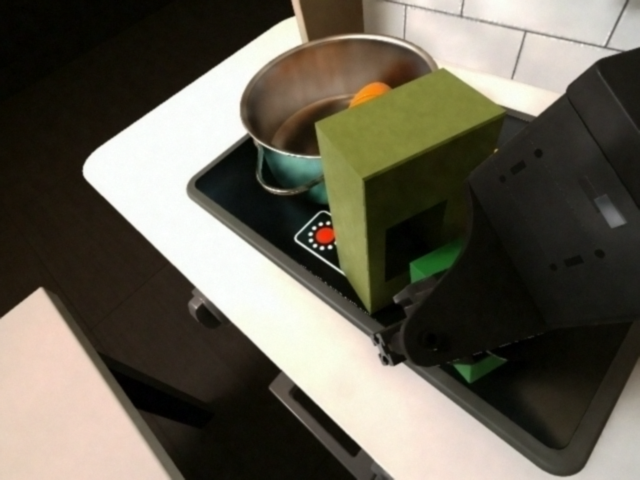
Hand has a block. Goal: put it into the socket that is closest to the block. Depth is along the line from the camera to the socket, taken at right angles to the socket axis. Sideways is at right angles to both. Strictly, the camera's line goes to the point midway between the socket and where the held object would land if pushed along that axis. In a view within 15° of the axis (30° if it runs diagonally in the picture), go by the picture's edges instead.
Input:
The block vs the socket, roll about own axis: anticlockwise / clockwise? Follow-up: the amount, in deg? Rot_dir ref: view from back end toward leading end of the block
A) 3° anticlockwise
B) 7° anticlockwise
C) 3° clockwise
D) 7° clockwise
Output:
C
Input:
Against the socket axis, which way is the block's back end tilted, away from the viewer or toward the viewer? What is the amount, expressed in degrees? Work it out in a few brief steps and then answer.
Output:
Leading end at [435, 281]
10 mm back along its center line: [451, 295]
If it were straight, that would be at [450, 299]
The difference has a component of 1.7 px toward the viewer
At about 0.7 px/mm, that's 1.7 / 0.7 = 2.4 mm
Its back end leans asin(2.4 / 10) = 14° that way, so its leading end points away from the viewer
Answer: toward, 14°
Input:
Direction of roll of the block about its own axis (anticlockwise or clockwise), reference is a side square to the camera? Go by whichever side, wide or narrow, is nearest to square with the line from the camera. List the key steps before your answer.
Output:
Across its leading end, its midline runs from [411, 294] to [459, 269]
Square to the camera, that would run from [415, 302] to [456, 260]
So it's rolled about 30° clockwise
Answer: clockwise
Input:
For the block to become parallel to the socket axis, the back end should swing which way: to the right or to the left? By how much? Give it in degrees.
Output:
left, 7°
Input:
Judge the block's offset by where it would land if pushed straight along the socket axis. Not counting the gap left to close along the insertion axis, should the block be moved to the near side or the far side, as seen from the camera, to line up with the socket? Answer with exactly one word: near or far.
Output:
near
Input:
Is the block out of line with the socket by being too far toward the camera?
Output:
No
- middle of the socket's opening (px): [413, 244]
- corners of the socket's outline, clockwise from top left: [385, 229], [447, 198], [435, 256], [384, 282]
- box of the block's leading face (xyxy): [408, 236, 460, 322]
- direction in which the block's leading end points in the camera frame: [-0.41, -0.50, 0.76]
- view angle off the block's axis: 57°
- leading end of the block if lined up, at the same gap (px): [431, 265]
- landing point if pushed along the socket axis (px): [419, 262]
